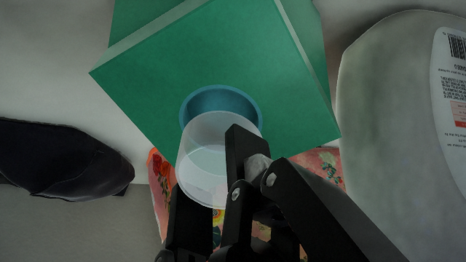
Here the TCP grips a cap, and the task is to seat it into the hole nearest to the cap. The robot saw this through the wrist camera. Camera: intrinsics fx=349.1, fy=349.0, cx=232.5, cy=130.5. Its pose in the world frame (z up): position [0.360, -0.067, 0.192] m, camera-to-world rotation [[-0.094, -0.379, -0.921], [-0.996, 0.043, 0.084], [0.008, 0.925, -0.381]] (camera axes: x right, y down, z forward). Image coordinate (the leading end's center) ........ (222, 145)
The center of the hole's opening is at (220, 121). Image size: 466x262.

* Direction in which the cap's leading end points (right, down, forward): [0.06, -0.58, 0.81]
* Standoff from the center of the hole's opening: 28 mm
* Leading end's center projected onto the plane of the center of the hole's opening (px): (225, 116)
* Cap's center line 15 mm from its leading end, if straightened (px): (220, 164)
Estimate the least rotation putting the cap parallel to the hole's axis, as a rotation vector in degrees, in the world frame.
[1, -2, 0]
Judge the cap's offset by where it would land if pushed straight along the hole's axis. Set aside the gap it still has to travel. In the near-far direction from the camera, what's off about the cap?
It's too near the camera.
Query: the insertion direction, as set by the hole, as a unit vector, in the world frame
[-0.51, 0.00, -0.86]
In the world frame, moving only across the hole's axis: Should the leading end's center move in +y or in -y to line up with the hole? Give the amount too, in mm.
3 mm +y
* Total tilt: 2°
